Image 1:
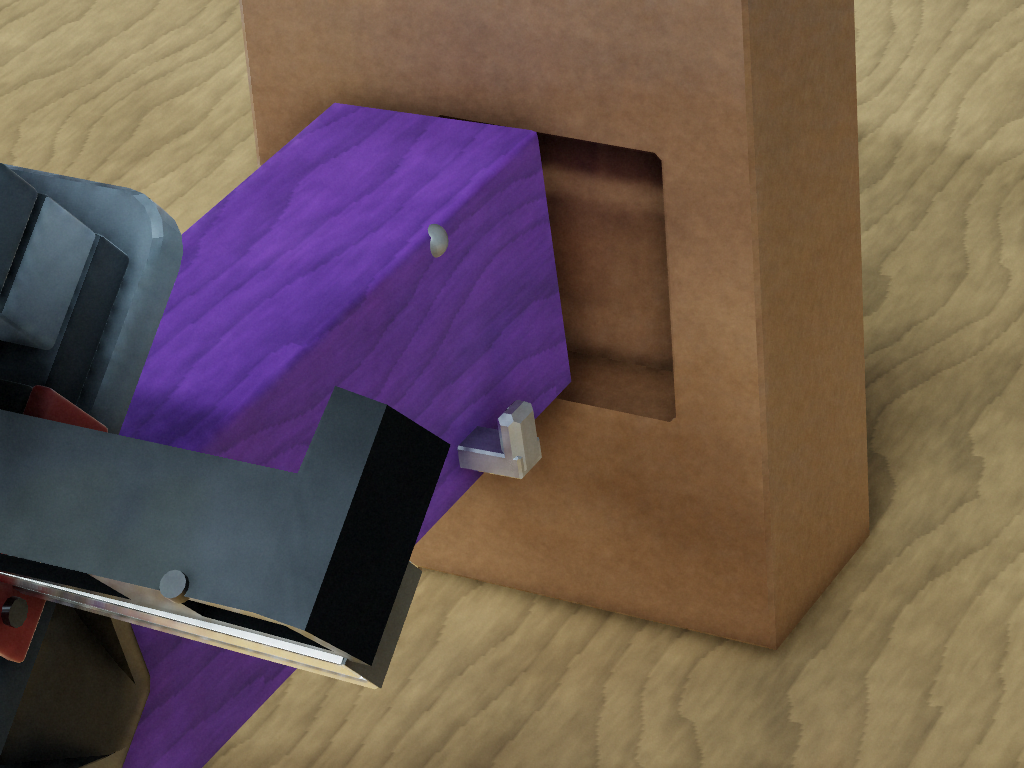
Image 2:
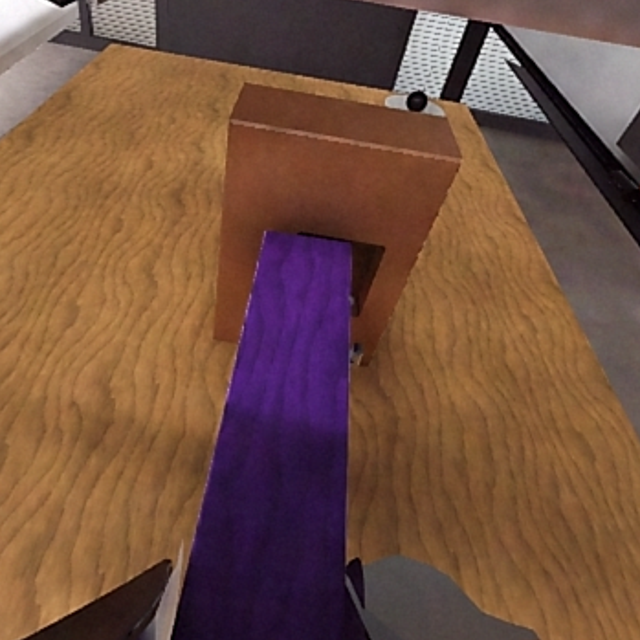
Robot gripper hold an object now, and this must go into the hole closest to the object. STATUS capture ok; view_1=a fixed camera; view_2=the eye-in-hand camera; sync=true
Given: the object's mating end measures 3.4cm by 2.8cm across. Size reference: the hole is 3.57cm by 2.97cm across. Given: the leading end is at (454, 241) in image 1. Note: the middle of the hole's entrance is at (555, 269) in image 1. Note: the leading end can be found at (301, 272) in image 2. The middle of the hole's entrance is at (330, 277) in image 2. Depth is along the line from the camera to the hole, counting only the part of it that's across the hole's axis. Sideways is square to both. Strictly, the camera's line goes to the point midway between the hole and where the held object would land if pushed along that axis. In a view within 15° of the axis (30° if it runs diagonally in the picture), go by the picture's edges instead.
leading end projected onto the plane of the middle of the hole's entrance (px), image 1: (472, 225)

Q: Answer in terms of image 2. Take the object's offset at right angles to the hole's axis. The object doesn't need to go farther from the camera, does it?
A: Yes, it does.
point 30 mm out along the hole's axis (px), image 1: (431, 389)

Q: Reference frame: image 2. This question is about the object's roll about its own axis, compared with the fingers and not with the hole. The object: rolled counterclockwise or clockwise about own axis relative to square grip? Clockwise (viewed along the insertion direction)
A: counterclockwise
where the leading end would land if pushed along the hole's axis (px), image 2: (302, 264)
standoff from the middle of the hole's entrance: 4.5 mm
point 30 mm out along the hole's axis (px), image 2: (328, 343)

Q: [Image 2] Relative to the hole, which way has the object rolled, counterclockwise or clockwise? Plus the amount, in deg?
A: 2.7° counterclockwise

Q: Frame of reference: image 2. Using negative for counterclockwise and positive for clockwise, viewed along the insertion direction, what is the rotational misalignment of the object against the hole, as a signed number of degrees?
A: -2.7°

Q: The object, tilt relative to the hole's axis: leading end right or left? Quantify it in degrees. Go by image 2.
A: 1.2° right

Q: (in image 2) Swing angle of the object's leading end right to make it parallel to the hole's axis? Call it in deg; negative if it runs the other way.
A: -1.2
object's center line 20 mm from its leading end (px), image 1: (367, 324)
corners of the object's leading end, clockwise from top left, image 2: (265, 228), (352, 241), (333, 311), (258, 299)

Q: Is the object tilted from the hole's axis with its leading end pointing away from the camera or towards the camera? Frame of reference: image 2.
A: towards

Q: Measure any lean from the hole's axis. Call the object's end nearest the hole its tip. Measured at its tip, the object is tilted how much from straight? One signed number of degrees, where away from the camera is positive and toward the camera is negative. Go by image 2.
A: -1.7°
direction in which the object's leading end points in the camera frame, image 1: [0.48, -0.49, 0.72]
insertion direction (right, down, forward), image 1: [0.47, -0.47, 0.75]

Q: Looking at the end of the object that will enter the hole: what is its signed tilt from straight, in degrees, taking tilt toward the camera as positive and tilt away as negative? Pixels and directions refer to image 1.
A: 2.0°

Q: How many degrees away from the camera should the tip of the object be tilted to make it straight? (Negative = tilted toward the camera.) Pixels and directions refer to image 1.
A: 2.0°
